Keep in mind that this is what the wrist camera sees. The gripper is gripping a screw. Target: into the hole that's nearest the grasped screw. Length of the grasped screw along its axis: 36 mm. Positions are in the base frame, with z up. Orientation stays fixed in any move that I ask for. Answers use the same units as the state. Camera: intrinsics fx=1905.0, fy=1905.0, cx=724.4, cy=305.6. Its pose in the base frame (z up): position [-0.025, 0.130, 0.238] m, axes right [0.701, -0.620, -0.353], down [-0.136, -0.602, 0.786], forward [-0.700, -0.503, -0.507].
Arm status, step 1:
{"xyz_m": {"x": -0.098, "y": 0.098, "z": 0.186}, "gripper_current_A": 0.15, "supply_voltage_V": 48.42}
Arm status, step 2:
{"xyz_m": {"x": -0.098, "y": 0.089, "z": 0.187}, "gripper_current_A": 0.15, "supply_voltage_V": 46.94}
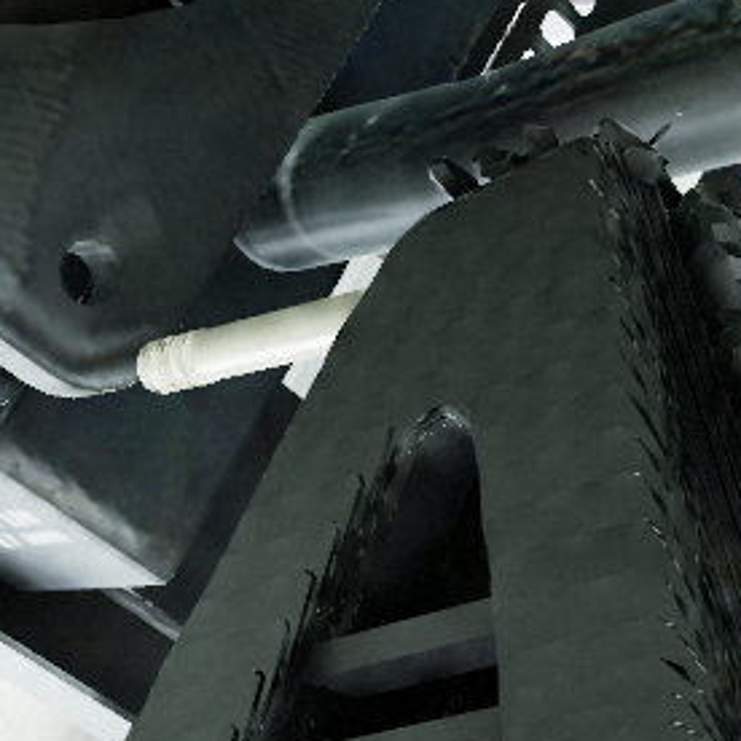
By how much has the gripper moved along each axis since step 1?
{"x": 0.000, "y": -0.009, "z": 0.001}
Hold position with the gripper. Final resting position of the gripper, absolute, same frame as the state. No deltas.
{"x": -0.098, "y": 0.089, "z": 0.187}
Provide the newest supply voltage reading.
46.94 V
